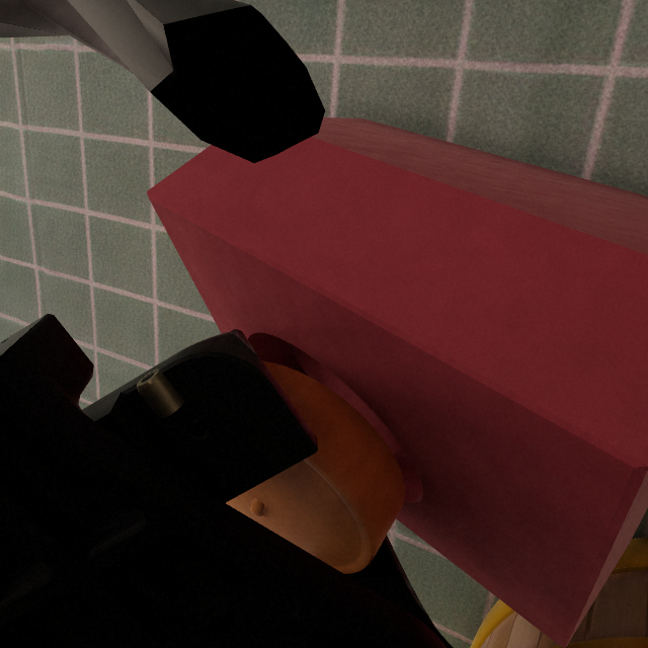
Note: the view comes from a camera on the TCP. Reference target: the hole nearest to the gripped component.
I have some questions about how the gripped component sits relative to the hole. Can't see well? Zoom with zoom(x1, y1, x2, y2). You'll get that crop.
zoom(70, 220, 440, 590)
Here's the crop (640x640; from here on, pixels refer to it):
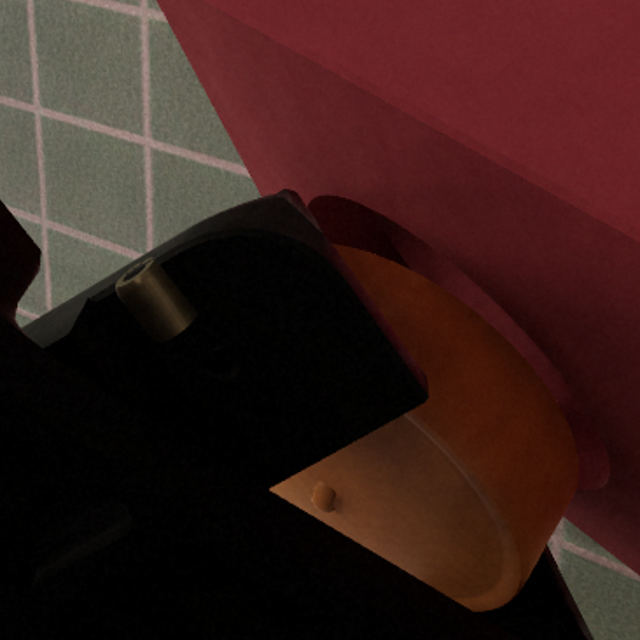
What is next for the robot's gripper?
Swing the gripped component's tail end 6° left and 16° farther from the camera, pivoting on its leading end. Shift the gripped component 3 mm farther from the camera. Then guide it straight in.
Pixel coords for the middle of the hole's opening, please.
(447,346)
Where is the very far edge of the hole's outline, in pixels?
(417,378)
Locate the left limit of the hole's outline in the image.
(306,209)
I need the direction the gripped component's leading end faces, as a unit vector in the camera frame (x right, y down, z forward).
[0.52, -0.59, 0.62]
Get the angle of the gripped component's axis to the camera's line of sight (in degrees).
62
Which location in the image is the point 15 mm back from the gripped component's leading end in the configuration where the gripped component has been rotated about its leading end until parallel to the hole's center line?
(339,460)
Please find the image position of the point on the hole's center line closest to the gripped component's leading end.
(402,394)
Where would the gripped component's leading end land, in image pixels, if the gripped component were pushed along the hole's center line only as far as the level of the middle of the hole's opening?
(450,342)
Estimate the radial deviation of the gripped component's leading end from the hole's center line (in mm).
3
